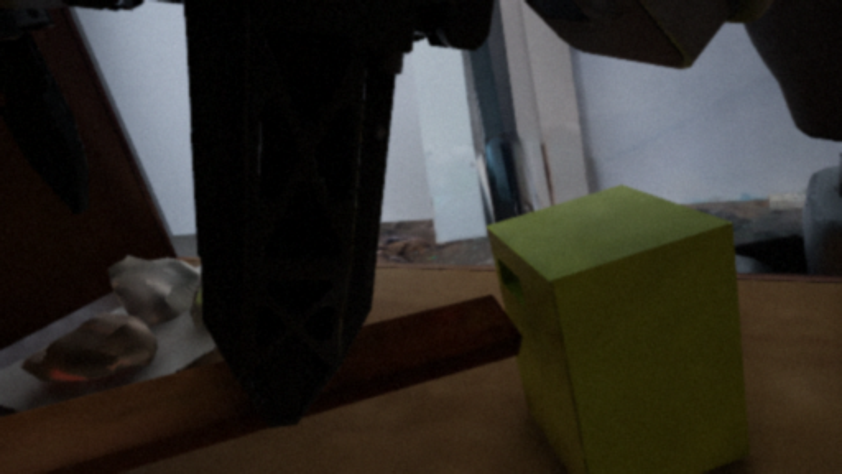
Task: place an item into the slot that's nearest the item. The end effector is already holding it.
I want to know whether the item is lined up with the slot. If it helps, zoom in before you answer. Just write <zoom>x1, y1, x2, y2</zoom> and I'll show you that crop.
<zoom>320, 110, 670, 460</zoom>
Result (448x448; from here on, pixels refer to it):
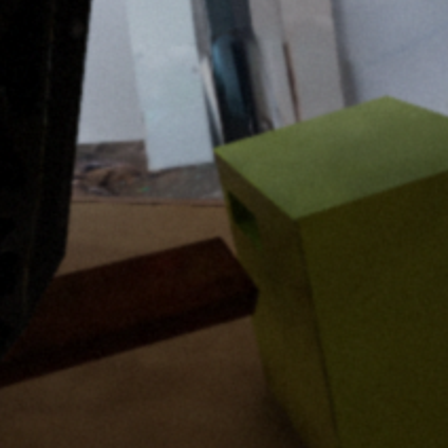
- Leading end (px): [236, 274]
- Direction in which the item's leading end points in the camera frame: [0.93, -0.19, 0.33]
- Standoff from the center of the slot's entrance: 5 mm
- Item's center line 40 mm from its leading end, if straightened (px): [37, 338]
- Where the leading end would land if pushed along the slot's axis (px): [260, 266]

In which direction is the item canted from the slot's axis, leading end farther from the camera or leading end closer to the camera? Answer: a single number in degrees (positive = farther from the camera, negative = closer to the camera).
14

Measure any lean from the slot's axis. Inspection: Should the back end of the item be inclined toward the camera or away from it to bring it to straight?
The back end should be inclined 14° away from the camera.

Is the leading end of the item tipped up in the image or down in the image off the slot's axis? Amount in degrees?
Down, 3°

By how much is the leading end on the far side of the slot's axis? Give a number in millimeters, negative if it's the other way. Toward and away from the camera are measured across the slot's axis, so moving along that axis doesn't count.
0

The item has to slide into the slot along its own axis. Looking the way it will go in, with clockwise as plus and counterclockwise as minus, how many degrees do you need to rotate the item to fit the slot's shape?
-22°

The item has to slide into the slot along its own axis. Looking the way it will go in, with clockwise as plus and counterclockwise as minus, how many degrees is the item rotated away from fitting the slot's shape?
+22°
